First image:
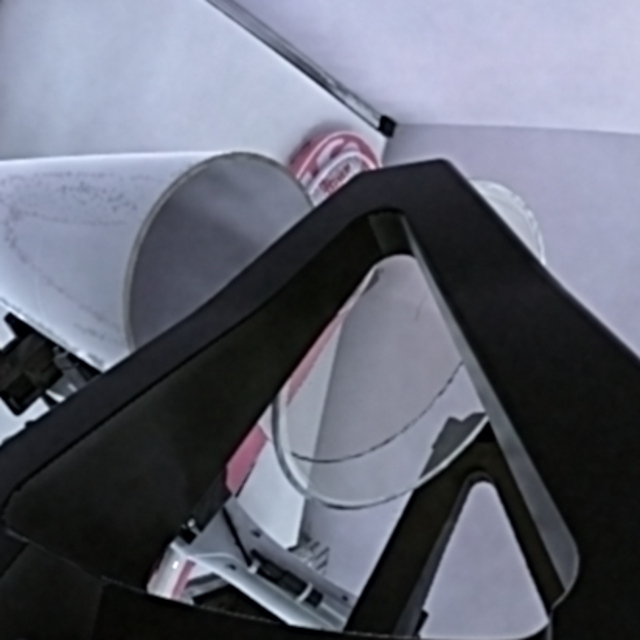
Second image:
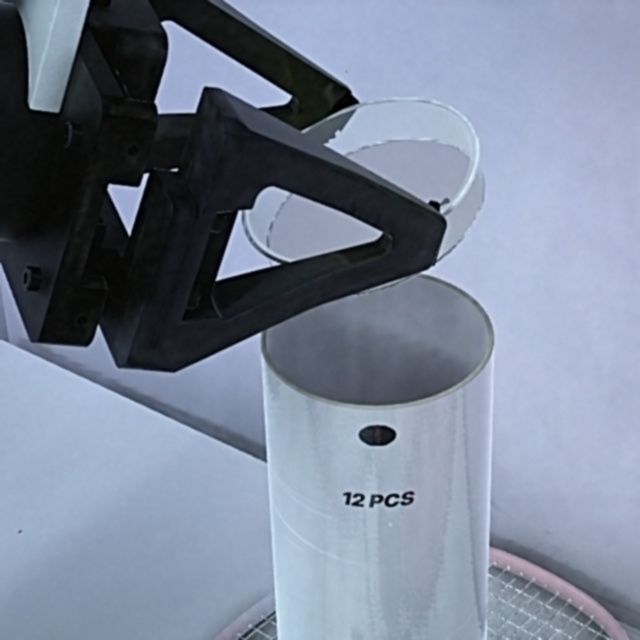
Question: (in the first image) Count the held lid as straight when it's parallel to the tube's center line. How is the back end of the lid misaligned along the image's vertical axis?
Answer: Tilted down

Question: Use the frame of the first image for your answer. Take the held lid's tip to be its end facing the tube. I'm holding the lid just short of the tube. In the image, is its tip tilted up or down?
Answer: Up

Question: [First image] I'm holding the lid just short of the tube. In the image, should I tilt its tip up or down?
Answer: Down

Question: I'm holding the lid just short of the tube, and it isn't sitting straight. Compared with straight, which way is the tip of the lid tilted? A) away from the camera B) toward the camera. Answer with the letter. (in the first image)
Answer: A

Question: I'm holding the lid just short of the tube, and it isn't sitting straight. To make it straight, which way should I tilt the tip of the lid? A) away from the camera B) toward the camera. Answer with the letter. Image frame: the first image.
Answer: B

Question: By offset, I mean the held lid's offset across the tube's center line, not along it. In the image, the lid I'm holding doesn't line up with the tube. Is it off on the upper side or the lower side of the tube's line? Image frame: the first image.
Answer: lower
